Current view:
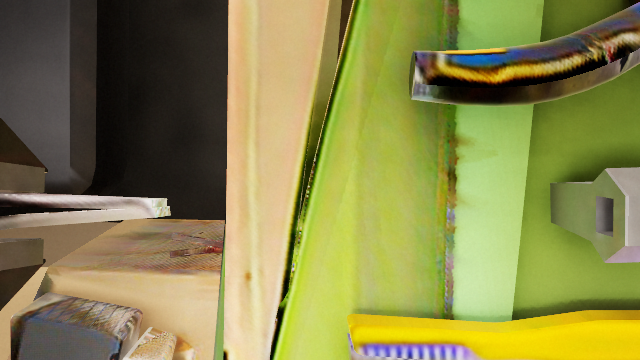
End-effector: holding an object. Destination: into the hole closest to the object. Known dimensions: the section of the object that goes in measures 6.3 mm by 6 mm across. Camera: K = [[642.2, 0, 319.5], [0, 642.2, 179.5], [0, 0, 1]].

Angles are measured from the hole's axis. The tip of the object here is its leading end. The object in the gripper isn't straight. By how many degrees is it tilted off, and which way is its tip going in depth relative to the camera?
20°, tip toward the camera
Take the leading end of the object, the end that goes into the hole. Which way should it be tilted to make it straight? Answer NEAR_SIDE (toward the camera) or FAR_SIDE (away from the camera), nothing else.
FAR_SIDE
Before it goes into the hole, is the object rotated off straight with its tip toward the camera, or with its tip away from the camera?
It's rotated with its tip toward the camera.
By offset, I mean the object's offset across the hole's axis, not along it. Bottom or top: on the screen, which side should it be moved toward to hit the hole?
bottom
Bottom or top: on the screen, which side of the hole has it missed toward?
top
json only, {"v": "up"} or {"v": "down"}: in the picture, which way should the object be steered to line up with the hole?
{"v": "down"}
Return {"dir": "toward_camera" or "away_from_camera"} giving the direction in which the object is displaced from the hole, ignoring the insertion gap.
{"dir": "toward_camera"}
